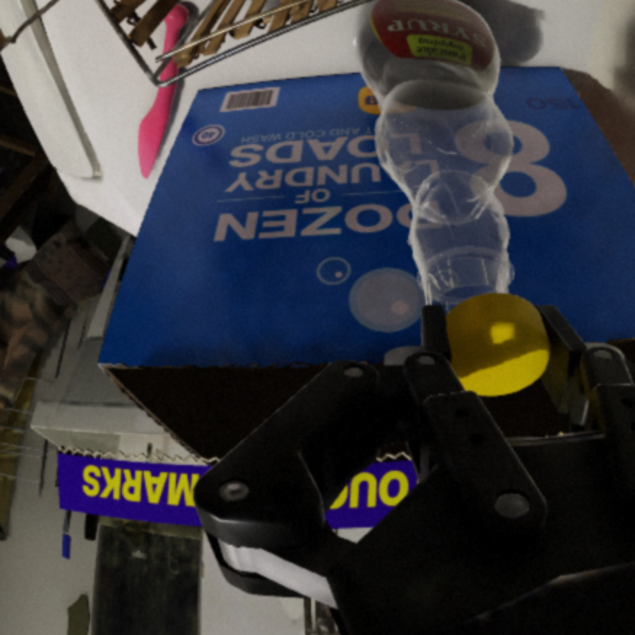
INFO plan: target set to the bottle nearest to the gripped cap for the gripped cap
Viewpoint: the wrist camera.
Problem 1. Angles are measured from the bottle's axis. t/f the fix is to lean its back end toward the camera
false
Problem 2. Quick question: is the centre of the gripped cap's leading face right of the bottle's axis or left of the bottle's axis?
Right
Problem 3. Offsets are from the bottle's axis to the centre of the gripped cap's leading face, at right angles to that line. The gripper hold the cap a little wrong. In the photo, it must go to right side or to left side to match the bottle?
Left side
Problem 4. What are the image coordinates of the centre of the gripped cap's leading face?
[491, 331]
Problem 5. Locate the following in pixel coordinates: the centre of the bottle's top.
[468, 307]
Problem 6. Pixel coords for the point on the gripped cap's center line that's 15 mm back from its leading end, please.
[498, 364]
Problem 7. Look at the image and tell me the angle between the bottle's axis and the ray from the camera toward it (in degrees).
57°
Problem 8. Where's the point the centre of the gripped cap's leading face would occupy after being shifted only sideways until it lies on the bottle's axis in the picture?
[472, 334]
